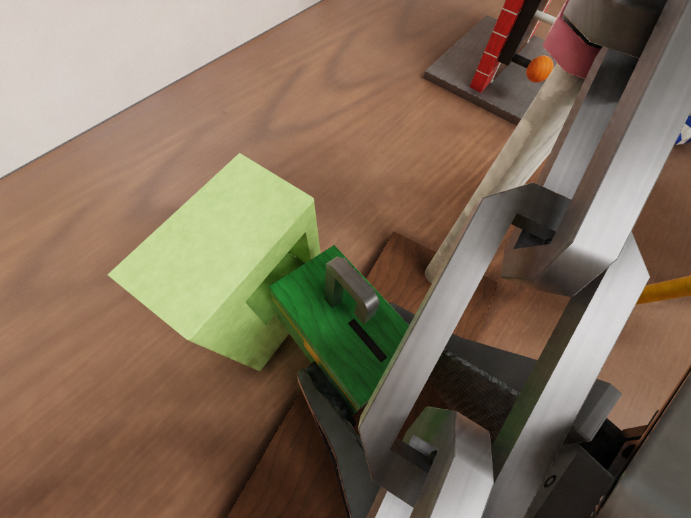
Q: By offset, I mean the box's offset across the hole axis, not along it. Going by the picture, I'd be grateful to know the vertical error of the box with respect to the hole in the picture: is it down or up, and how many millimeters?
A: Up, 4.5 mm

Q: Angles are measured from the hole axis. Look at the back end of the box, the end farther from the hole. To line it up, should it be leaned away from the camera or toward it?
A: Away

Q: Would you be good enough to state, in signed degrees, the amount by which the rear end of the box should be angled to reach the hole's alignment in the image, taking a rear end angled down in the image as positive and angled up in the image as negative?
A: -15°

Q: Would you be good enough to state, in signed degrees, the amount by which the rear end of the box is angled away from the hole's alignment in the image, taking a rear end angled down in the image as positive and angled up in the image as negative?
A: +15°

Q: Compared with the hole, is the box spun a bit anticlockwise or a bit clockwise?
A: clockwise

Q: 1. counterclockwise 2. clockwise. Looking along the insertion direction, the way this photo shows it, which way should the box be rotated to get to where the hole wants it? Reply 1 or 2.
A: 1

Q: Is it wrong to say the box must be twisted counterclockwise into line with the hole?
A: No

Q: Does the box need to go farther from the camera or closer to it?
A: Closer to the camera, by 2.0 mm.

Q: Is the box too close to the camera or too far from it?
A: Too far
